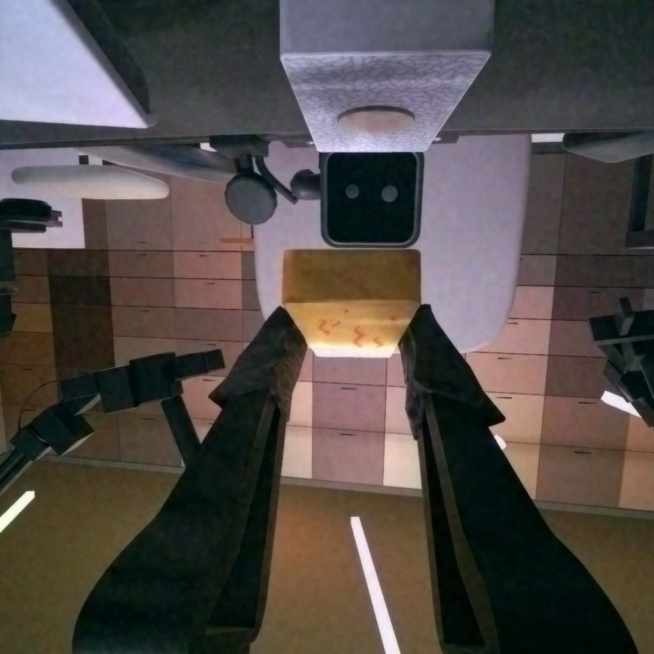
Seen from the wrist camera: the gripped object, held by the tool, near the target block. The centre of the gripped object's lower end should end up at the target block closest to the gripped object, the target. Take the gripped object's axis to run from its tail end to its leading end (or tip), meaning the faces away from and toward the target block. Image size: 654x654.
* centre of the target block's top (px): (376, 123)
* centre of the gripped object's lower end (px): (352, 298)
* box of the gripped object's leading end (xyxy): [280, 245, 422, 327]
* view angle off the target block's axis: 74°
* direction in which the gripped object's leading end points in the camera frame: [0.02, -0.98, 0.19]
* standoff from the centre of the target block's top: 43.5 mm
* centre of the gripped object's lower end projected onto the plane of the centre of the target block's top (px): (356, 123)
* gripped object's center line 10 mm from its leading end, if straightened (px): (351, 336)
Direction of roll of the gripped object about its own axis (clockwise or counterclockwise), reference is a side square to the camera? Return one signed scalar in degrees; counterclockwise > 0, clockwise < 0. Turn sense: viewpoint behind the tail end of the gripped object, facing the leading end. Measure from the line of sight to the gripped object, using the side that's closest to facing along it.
+1
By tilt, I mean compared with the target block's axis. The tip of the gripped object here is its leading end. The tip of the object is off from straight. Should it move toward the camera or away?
toward
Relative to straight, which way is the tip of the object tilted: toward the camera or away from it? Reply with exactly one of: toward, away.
away
